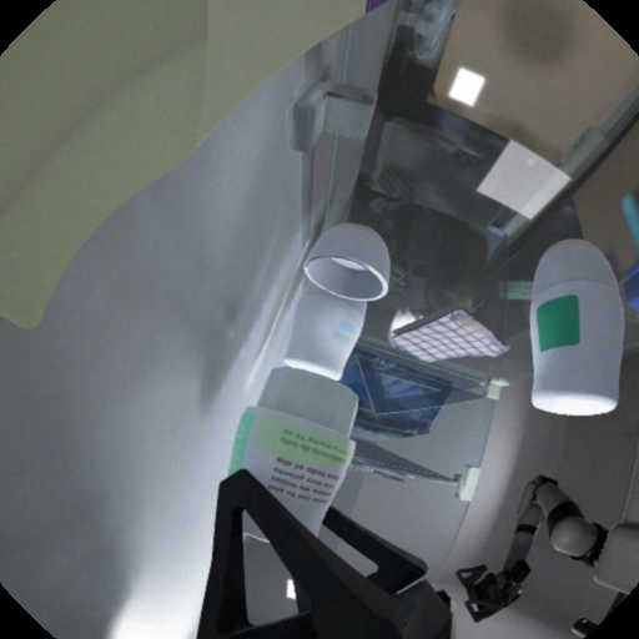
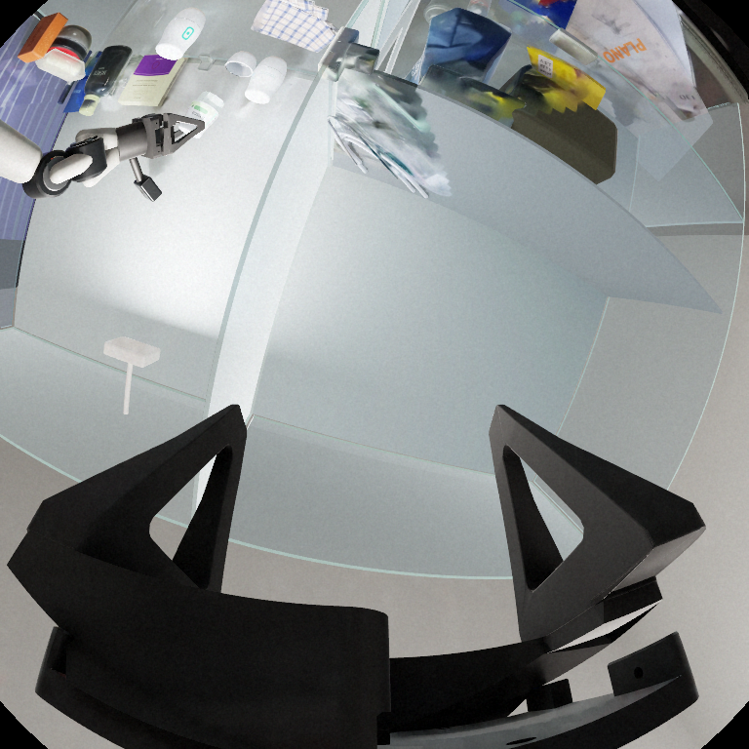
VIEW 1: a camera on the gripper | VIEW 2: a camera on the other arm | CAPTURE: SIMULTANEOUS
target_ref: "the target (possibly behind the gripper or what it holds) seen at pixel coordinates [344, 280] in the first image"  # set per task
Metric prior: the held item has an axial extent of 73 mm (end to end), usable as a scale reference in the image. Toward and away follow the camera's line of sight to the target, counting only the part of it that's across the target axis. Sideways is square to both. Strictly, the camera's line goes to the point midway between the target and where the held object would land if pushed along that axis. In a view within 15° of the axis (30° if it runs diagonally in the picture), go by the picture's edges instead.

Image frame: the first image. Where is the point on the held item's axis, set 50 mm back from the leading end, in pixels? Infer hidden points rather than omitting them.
(280, 485)
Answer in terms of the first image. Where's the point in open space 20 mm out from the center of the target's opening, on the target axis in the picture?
(335, 309)
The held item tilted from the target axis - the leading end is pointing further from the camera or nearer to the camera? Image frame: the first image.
Further
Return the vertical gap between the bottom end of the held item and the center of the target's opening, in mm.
68.5 mm
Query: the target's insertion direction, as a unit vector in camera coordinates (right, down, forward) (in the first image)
[0.31, -0.90, 0.30]
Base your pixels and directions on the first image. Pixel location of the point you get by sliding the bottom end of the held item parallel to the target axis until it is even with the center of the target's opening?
(352, 269)
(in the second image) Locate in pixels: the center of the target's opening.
(238, 69)
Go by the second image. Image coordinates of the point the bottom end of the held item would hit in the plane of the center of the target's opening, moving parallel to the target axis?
(230, 67)
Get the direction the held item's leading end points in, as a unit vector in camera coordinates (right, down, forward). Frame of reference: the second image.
[0.51, -0.84, -0.16]
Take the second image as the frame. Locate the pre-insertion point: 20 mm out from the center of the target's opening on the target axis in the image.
(233, 78)
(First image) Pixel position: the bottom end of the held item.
(313, 388)
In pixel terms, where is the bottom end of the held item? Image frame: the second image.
(213, 98)
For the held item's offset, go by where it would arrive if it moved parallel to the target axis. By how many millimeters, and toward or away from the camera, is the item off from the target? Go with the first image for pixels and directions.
15.8 mm toward the camera.
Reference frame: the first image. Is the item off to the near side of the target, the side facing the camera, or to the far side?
near
